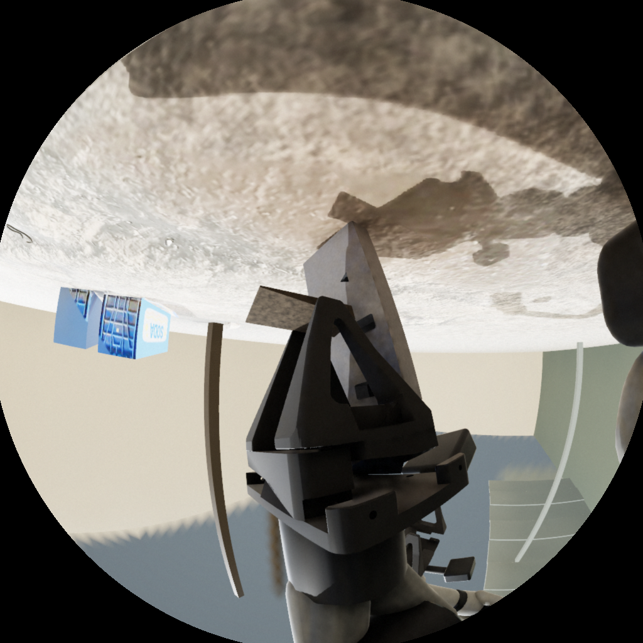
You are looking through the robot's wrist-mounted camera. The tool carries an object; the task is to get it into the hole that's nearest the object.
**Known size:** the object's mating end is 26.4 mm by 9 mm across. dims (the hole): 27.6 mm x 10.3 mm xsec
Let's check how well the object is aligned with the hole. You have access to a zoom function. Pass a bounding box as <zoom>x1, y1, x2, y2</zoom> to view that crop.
<zoom>220, 230, 410, 420</zoom>
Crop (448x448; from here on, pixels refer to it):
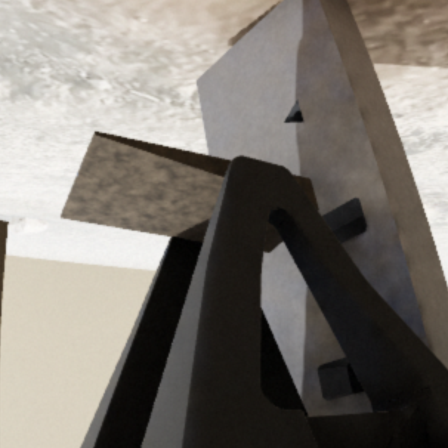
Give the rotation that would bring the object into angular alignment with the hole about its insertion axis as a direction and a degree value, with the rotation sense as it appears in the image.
clockwise 4 deg
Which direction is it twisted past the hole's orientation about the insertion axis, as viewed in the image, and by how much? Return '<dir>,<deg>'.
counterclockwise,4
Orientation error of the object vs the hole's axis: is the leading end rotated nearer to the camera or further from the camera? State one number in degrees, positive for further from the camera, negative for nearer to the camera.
-13
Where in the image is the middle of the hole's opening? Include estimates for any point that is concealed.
(325, 232)
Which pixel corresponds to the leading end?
(290, 217)
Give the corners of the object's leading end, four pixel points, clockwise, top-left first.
(265, 224), (313, 179), (320, 209), (269, 253)
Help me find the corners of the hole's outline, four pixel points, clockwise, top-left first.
(288, 234), (358, 195), (368, 230), (295, 266)
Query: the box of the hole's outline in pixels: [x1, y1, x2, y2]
[288, 195, 368, 266]
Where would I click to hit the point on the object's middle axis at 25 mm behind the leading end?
(204, 201)
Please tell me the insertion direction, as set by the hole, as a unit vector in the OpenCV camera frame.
[0.75, 0.13, 0.64]
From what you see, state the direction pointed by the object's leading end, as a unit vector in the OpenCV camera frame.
[0.88, 0.15, 0.46]
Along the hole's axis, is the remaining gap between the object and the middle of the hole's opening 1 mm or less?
No
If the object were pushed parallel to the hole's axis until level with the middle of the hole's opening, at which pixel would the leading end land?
(325, 224)
